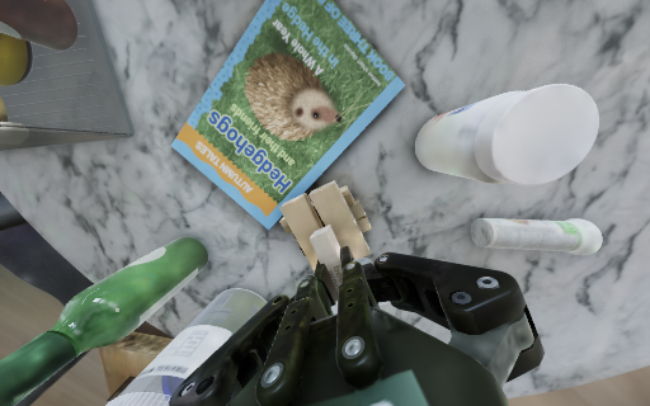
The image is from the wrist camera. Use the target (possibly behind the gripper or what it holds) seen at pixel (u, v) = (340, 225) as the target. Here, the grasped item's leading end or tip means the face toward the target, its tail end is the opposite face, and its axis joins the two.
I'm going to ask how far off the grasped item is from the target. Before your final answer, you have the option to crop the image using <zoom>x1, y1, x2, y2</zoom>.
<zoom>250, 110, 470, 330</zoom>
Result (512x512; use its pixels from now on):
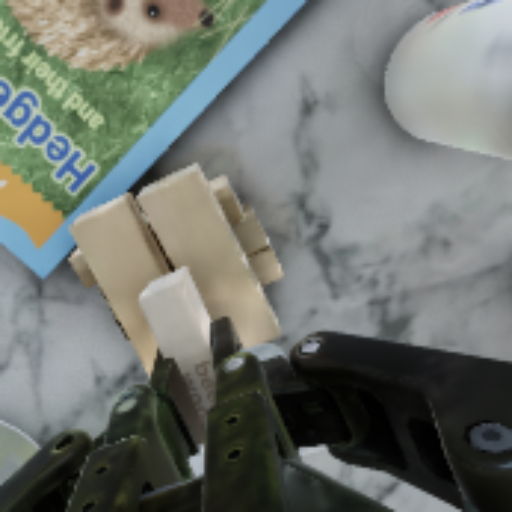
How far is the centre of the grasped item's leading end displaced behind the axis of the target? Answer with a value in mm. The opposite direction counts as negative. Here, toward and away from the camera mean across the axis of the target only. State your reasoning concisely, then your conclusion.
Leading end at (209, 366), target at (211, 269)
Gap along the axis ≈ 16.6 mm
Pushed straight on, it lands at (209, 342)
Its miss has a component of 72.4 px away from the viewer
Scale that way ≈ 2.31 px/mm
Offset = 72.4 / 2.31 = 31.3 mm
Final answer: 31.3
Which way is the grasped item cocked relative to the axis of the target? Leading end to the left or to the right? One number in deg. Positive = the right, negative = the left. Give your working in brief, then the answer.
Leading end at (209, 366)
20 mm back along its center line: (206, 390)
If it were straight, that would be at (209, 403)
The difference has a component of 2.9 px to the left
At about 3.11 px/mm, that's 2.9 / 3.11 = 0.9 mm
Its tail end leans asin(0.9 / 20) = 3° that way, so its leading end points to the right
Final answer: 3
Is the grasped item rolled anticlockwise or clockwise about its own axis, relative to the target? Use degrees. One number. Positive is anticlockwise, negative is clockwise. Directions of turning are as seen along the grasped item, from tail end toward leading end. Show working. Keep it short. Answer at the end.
Across its leading end, its midline runs from (190, 373) to (228, 359)
Matched to the target, that would run from (190, 374) to (228, 358)
So it's rolled about 2° clockwise
Final answer: -2
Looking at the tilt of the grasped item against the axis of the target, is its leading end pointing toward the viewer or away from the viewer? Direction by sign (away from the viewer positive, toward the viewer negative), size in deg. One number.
13
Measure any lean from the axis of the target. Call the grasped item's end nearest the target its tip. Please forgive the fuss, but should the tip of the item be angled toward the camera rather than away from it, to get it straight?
Yes
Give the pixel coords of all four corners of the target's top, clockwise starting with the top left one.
(134, 198), (196, 166), (283, 336), (224, 360)
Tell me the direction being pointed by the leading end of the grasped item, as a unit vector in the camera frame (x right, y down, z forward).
[0.12, -0.05, 0.99]
